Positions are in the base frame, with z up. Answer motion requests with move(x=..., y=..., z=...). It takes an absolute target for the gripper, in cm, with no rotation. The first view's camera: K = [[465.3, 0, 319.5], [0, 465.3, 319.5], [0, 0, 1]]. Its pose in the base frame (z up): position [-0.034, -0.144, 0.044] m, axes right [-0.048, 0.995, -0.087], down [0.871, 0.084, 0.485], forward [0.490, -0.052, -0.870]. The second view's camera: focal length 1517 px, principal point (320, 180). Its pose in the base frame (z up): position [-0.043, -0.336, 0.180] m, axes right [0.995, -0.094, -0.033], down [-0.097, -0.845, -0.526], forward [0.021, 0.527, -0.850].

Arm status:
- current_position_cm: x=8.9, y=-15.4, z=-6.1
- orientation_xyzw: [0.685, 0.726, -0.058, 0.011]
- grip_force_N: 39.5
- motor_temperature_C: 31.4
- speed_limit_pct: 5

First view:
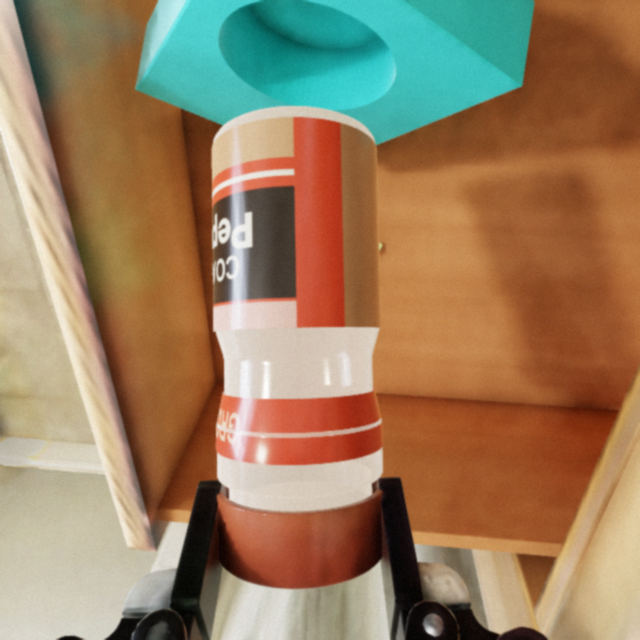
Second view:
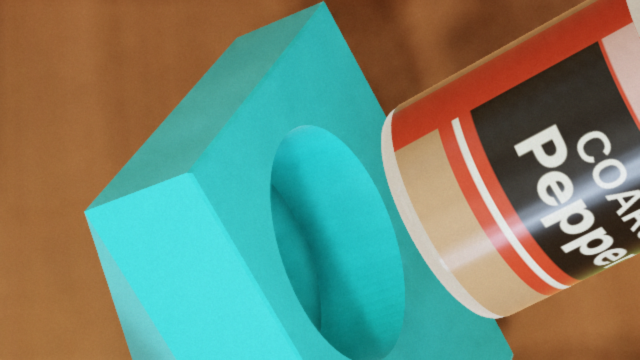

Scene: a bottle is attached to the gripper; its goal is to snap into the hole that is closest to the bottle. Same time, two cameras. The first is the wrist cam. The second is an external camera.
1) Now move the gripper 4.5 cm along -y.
move(x=8.9, y=-19.9, z=-6.1)
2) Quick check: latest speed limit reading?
5%
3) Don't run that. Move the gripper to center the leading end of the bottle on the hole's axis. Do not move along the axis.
move(x=8.8, y=-15.4, z=-5.9)
